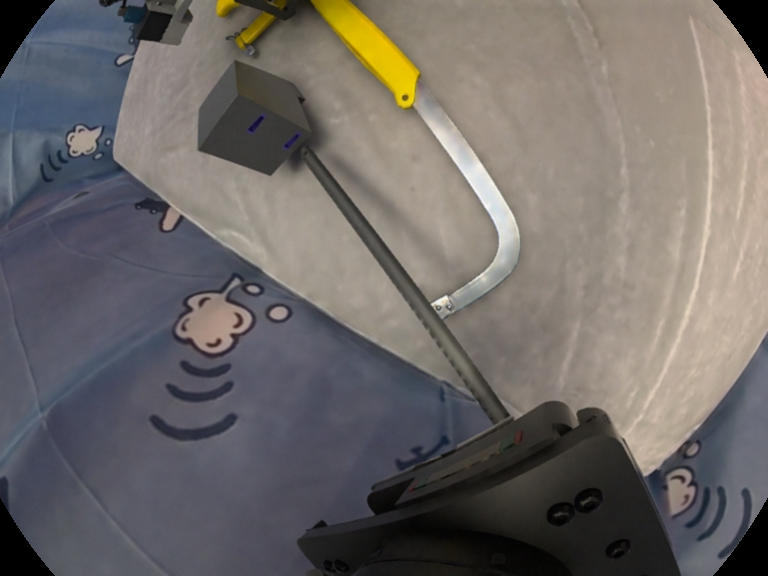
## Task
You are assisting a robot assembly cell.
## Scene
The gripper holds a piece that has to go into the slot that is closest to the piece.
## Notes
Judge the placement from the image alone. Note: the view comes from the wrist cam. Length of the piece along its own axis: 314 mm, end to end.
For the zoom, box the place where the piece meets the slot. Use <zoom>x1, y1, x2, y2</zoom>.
<zoom>260, 120, 360, 220</zoom>
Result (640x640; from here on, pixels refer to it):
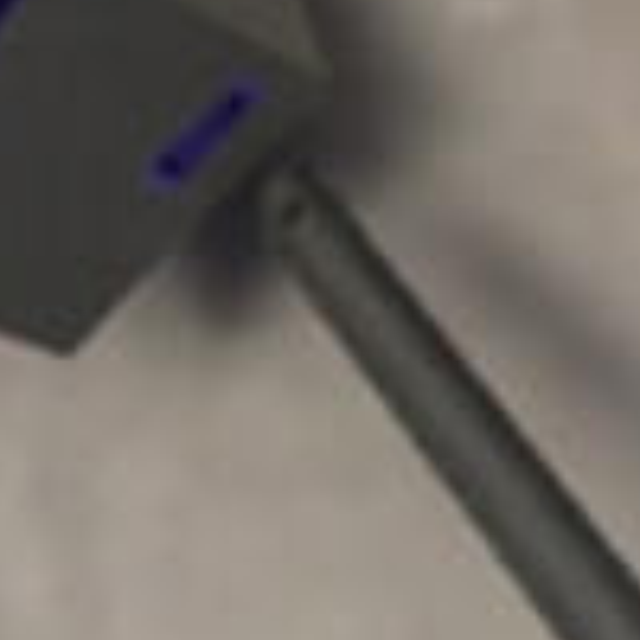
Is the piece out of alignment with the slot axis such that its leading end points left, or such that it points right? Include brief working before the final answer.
Leading end at (272, 183)
50 mm back along its center line: (460, 429)
If it were straight, that would be at (379, 482)
The difference has a component of 93.7 px right
At about 9.5 px/mm, that's 93.7 / 9.5 = 9.9 mm
Its tail end leans asin(9.9 / 50) = 11° that way, so its leading end points left
Final answer: Left
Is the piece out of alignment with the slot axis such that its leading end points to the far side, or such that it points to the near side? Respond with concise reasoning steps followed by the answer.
If it were straight, the piece would be seen about 43° from end-on
It's seen about 41° from end-on
Its tail end leans 43 - 41 = 2° to the near side, so its leading end points to the far side
Final answer: Far side
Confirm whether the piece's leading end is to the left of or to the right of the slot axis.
Right
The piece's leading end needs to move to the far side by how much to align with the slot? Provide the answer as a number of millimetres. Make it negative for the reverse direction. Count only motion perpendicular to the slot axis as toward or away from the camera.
-7.9
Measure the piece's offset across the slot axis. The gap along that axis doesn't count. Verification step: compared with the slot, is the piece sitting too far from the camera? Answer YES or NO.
YES
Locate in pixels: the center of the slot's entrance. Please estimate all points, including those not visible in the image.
(208, 136)
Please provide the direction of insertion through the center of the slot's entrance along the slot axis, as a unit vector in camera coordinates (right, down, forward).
[-0.37, -0.88, 0.29]
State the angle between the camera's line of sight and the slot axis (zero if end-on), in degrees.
41 deg
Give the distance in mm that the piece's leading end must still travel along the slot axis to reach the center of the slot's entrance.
3.5 mm
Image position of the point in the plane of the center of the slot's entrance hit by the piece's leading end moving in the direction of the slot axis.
(265, 165)
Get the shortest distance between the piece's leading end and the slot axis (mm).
9.5 mm
